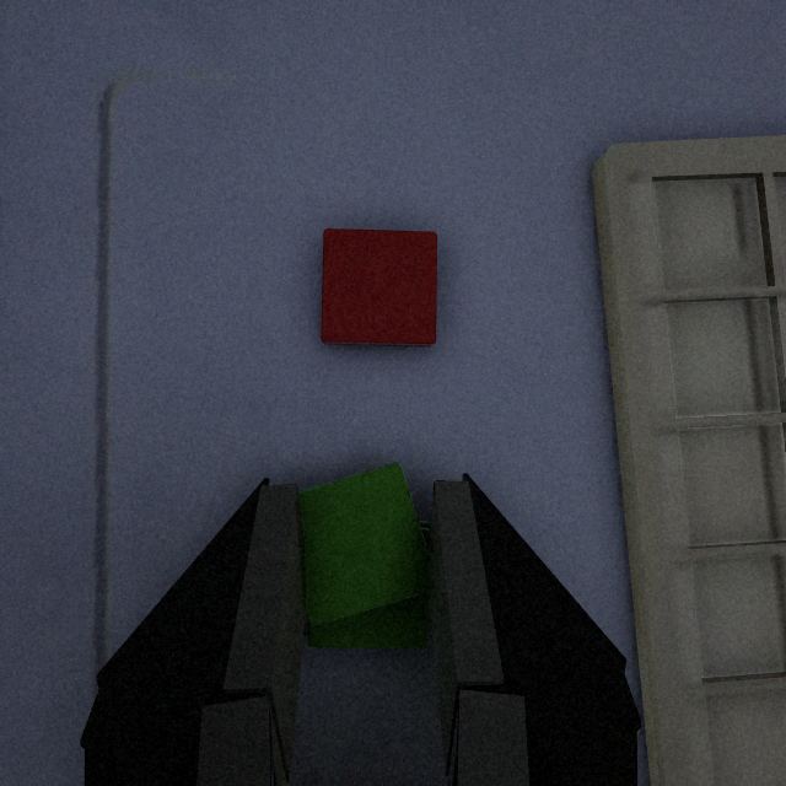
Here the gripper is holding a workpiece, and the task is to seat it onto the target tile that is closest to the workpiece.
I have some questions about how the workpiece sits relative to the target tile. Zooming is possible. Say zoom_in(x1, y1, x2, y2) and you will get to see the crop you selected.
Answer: zoom_in(130, 326, 590, 786)
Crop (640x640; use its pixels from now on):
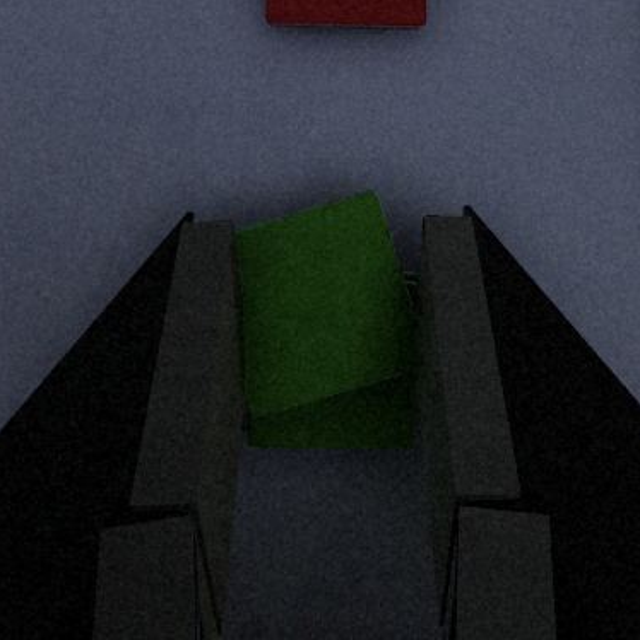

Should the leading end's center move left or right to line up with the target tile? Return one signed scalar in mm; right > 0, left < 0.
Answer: 3.0

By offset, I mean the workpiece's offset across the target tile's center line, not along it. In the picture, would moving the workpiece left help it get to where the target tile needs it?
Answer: No

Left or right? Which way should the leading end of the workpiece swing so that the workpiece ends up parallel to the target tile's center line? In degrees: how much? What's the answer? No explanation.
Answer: 1° left

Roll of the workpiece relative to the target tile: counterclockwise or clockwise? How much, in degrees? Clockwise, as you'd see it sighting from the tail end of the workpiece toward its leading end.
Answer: 19° counterclockwise

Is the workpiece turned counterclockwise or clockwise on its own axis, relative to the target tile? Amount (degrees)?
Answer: 19° counterclockwise

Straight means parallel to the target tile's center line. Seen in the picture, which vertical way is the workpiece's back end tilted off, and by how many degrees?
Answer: Down, 13°

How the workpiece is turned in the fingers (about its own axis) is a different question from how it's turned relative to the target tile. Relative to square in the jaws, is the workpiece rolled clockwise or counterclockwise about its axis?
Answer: counterclockwise

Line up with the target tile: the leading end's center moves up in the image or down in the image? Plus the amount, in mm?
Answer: 12.6 mm down

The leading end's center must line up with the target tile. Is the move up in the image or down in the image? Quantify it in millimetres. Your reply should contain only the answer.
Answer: 12.6 mm down
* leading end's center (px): (313, 300)
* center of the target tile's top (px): (333, 364)
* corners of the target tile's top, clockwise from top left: (253, 278), (419, 282), (413, 451), (245, 448)
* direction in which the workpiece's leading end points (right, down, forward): [-0.02, -0.15, 0.99]
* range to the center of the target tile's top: 14.5 cm
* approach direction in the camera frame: [-0.05, 0.07, 1.00]

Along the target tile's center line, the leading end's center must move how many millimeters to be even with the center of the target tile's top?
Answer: Can't tell exactly from nearly end-on: about 12 to 28 mm. A side view would help.
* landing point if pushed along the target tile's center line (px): (314, 282)
